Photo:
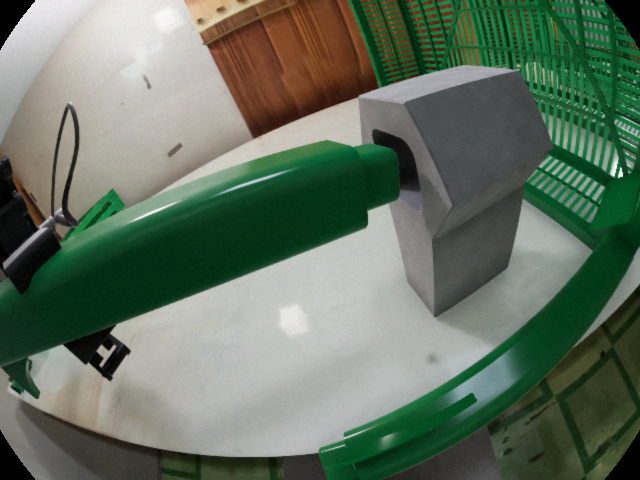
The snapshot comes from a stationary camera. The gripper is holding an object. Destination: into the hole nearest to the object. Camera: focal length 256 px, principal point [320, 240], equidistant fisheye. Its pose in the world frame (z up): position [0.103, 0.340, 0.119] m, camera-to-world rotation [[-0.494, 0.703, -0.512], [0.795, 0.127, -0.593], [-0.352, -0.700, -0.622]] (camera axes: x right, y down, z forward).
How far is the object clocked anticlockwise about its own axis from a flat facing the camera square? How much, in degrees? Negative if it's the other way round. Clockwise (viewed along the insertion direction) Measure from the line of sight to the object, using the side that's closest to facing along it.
-23
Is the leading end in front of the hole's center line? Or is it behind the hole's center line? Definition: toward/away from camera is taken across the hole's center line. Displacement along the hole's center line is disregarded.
In front
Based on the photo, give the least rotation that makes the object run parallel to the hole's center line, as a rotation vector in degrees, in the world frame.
[9, 10, -8]
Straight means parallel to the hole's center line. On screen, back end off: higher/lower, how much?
Higher, 7°
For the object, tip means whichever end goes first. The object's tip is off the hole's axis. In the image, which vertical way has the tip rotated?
Down
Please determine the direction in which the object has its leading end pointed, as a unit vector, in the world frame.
[-0.82, 0.52, -0.24]
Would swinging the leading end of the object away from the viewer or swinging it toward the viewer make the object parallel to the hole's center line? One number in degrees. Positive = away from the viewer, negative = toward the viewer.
-14
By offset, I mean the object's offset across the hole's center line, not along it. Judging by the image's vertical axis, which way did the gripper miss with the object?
Up
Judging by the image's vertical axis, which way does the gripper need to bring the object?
Down
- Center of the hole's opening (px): [396, 169]
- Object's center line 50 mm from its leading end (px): [216, 225]
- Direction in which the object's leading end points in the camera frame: [0.90, -0.35, 0.26]
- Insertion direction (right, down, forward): [0.89, -0.45, 0.00]
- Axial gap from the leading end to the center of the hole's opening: 6.7 mm
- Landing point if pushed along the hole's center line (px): [401, 162]
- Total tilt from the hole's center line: 16 degrees
